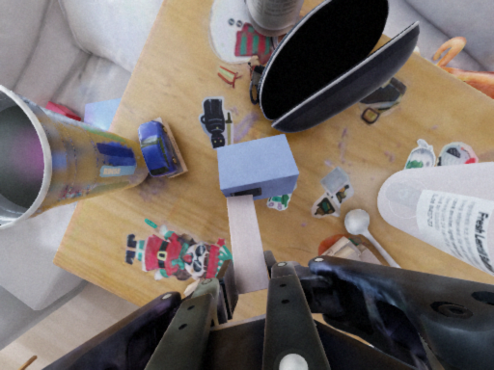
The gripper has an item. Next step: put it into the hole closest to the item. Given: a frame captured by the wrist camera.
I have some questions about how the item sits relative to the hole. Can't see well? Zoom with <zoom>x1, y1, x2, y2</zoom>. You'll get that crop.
<zoom>160, 160, 300, 300</zoom>
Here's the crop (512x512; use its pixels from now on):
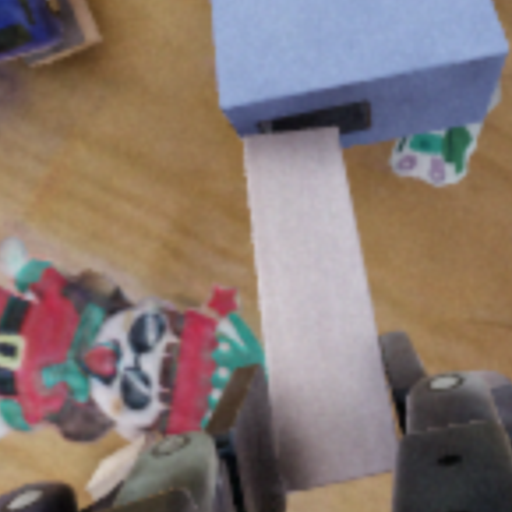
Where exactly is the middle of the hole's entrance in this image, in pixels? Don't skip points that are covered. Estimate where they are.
(316, 125)
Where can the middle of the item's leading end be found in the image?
(289, 141)
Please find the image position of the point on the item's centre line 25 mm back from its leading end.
(303, 233)
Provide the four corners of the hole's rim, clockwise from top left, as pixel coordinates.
(259, 122), (365, 101), (367, 128), (272, 146)
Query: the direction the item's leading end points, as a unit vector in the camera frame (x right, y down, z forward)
[-0.16, -0.87, 0.47]
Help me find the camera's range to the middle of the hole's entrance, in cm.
15.0 cm
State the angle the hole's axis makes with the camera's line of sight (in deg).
66
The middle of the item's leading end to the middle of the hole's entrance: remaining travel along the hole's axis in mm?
3 mm
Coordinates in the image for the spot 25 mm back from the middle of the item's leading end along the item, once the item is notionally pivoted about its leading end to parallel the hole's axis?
(302, 234)
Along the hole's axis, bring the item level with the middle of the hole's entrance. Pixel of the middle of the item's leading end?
(287, 130)
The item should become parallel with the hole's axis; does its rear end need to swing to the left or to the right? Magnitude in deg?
0 degrees
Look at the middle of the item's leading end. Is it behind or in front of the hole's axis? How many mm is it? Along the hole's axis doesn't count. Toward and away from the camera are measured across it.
Hard to tell from this view: probably between 8 mm in front and 2 mm behind. A closer look or another angle would help.
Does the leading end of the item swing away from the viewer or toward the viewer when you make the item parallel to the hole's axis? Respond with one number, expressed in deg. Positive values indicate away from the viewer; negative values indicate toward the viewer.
0
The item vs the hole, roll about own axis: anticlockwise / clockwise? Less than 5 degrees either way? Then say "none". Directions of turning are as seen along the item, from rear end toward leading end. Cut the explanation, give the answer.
clockwise
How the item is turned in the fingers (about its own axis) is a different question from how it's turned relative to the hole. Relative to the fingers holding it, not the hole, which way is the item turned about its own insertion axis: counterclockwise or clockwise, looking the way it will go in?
Clockwise
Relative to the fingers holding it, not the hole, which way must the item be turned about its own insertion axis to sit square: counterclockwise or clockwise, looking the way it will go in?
Counterclockwise
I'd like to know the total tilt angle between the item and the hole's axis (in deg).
1
